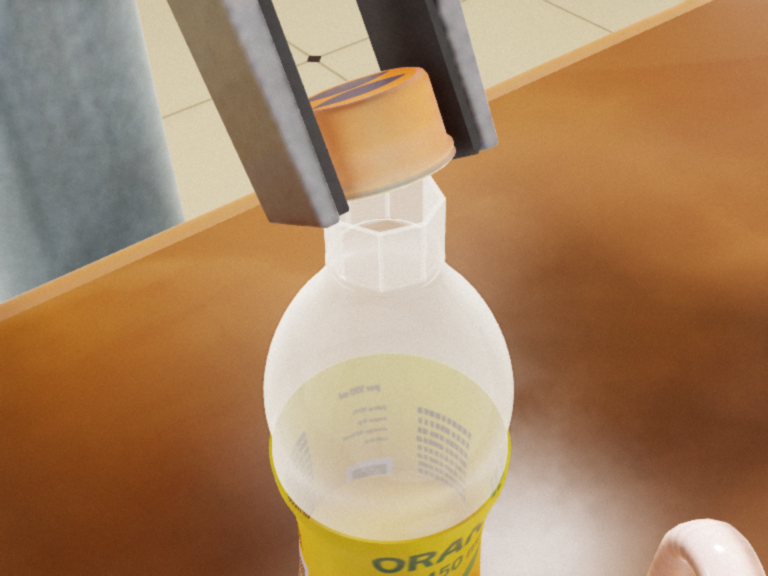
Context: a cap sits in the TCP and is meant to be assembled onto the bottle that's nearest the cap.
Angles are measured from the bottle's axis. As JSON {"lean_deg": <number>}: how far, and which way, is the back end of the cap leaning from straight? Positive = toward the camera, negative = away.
{"lean_deg": -20}
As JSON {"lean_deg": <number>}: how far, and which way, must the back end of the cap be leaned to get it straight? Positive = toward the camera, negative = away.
{"lean_deg": 20}
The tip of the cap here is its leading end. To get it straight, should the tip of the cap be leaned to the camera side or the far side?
Lean it 20° to the far side.
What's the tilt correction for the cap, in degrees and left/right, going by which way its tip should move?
15° left
